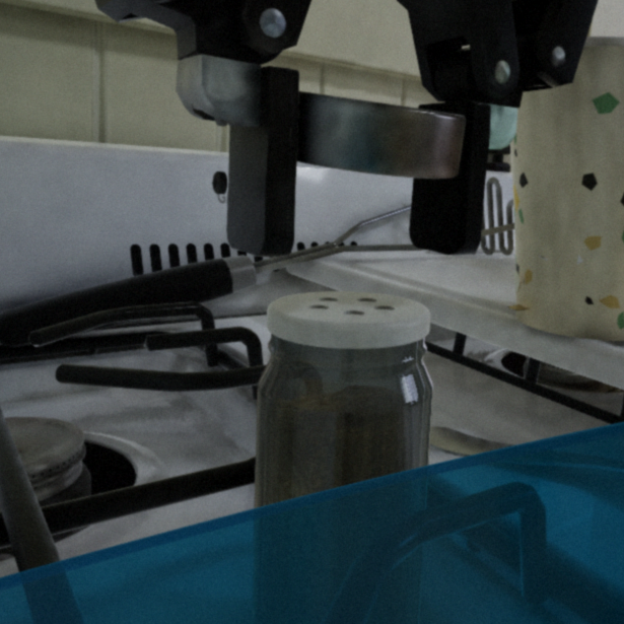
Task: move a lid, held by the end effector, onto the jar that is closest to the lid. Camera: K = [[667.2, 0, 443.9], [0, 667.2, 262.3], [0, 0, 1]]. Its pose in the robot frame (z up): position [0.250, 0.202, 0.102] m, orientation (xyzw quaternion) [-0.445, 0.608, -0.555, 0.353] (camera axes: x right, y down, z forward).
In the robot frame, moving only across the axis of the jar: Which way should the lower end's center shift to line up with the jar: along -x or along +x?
+x
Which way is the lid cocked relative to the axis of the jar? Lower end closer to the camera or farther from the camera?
farther
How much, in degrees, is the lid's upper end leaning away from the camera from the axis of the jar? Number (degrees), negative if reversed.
-6
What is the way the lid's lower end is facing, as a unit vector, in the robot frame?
[0.11, 0.04, -0.99]
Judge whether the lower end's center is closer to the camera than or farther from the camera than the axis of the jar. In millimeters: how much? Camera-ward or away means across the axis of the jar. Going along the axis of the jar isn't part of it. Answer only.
4.1 mm closer
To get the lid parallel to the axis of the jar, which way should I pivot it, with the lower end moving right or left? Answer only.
right
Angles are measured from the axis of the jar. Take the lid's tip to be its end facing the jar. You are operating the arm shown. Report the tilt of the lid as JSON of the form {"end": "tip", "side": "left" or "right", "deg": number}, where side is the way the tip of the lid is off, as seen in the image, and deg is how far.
{"end": "tip", "side": "left", "deg": 4}
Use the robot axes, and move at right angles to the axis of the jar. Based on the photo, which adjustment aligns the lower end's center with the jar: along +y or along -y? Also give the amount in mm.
0.7 mm +y
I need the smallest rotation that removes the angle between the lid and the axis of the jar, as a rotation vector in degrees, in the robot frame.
[-2, 6, 0]
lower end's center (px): (364, 163)
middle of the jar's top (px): (350, 305)
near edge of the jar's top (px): (349, 323)
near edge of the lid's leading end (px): (363, 173)
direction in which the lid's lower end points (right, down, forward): [-0.14, 0.97, 0.22]
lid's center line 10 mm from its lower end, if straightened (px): (366, 119)
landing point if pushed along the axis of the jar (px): (357, 309)
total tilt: 7 deg
